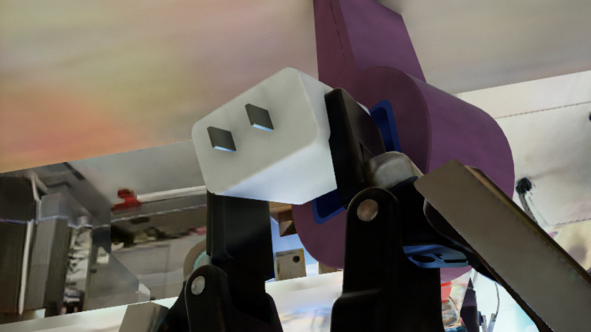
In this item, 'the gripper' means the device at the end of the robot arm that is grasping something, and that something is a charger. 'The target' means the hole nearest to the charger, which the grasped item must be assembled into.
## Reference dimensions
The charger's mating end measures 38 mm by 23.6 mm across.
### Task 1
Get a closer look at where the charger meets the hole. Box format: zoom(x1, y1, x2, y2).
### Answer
zoom(110, 2, 440, 332)
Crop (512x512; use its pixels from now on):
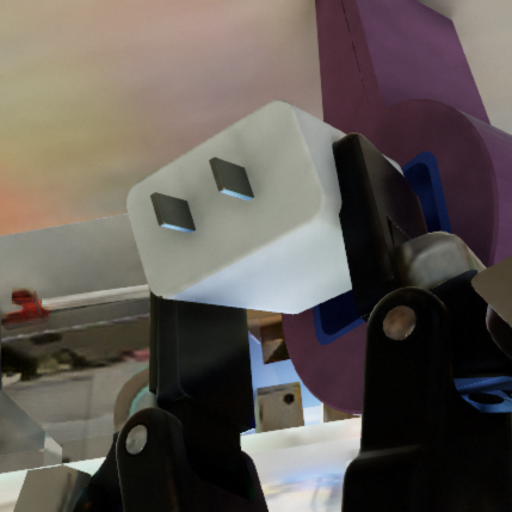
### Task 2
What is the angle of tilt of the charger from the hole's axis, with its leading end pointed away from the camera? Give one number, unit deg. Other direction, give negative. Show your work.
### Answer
If it were straight, the charger would be seen about 55° from end-on
It's seen about 28° from end-on
Its tail end leans 55 - 28 = 27° toward the camera, so its leading end points away from the camera
Final answer: +27
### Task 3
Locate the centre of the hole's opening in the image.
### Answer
(372,252)
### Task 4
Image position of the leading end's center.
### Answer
(341,239)
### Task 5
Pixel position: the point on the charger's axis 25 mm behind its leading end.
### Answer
(284,222)
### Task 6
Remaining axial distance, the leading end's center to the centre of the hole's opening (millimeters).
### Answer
9.4 mm
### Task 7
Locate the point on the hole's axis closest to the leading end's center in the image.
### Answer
(340,241)
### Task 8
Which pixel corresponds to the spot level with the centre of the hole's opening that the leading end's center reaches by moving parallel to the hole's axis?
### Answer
(373,250)
